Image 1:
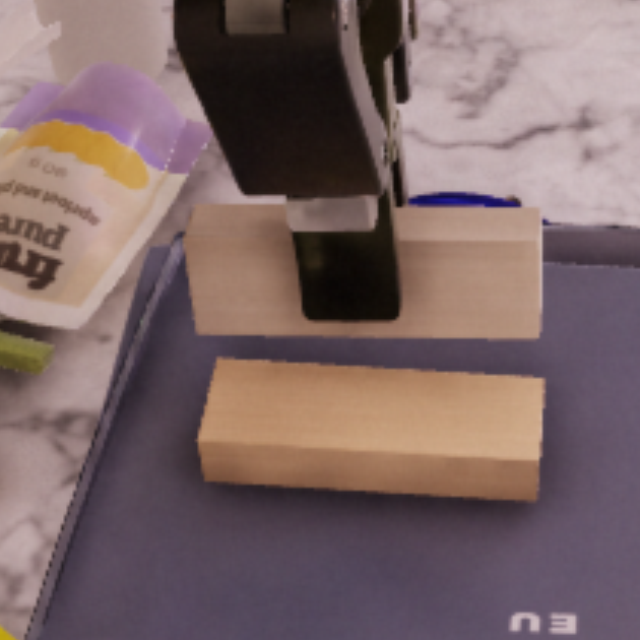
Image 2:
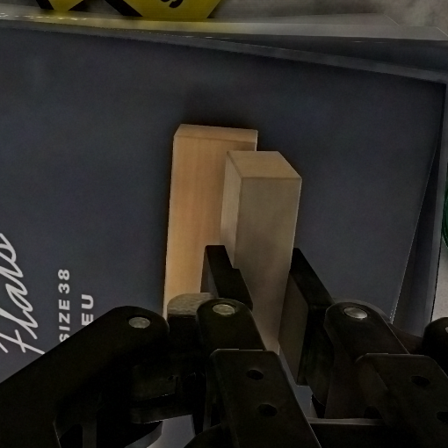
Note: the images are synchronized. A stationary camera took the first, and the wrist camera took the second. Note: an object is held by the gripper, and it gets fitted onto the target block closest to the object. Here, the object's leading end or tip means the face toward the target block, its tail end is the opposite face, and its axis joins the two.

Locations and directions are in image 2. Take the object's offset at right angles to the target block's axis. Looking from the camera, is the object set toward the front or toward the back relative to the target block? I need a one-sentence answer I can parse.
It is set toward the front.

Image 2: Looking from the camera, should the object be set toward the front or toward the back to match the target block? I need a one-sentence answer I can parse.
It should be set toward the back.

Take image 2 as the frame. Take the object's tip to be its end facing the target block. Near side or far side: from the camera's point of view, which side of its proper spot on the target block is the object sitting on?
Near side

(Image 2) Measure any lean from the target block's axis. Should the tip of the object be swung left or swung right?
It should be swung right.

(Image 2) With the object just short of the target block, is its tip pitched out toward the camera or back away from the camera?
Back away from the camera

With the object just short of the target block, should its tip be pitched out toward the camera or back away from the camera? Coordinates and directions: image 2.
Out toward the camera

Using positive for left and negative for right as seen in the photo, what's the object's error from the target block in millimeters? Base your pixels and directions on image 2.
-12 mm

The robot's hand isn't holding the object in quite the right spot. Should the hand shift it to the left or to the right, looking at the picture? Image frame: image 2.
It should shift it to the left.

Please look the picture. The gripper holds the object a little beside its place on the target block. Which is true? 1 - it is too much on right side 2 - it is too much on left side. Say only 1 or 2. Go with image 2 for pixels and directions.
1
